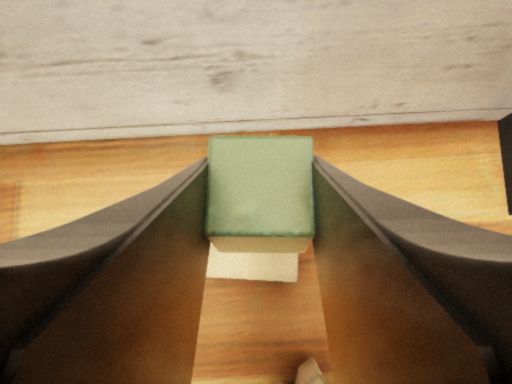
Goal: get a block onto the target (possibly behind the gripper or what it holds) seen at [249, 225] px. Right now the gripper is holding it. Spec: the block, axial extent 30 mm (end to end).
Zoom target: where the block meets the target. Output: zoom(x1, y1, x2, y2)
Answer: zoom(160, 100, 370, 310)
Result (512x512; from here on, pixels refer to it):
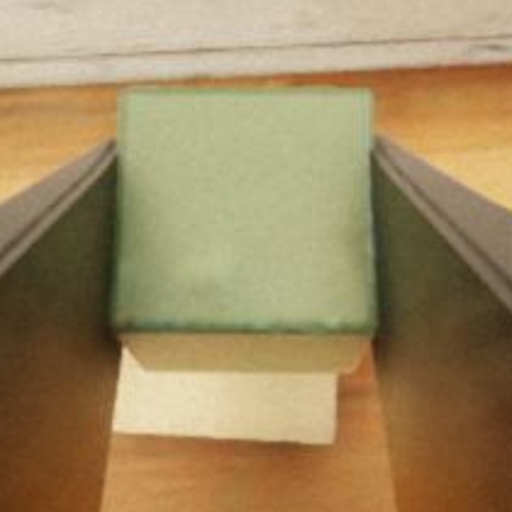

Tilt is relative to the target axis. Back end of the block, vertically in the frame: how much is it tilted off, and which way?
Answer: 7°, up

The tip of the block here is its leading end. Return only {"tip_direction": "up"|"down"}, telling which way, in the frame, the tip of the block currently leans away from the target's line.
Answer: {"tip_direction": "down"}

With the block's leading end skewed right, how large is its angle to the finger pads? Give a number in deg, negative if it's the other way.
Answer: 0

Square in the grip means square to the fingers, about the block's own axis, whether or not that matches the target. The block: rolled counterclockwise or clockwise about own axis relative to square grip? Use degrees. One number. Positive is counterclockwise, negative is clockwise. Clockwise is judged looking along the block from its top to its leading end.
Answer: -1

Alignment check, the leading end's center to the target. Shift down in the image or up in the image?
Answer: Down

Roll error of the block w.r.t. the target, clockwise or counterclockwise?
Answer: Counterclockwise

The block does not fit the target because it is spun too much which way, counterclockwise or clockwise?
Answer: counterclockwise

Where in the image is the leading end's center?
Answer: [249, 270]

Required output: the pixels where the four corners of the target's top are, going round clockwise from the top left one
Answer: [106, 177], [345, 187], [338, 443], [87, 431]

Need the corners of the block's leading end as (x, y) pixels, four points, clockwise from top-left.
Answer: [149, 172], [352, 173], [356, 375], [140, 373]

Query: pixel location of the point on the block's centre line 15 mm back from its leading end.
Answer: [247, 240]

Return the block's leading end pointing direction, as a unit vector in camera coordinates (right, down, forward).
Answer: [0.03, 0.29, 0.96]

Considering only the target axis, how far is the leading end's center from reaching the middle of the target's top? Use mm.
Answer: Unclear when looking along the axis: roughly 22 to 39 mm. A side view would help.

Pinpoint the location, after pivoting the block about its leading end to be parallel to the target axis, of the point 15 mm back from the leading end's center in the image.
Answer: [248, 254]

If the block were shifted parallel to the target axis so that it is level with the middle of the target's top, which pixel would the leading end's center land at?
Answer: [250, 293]
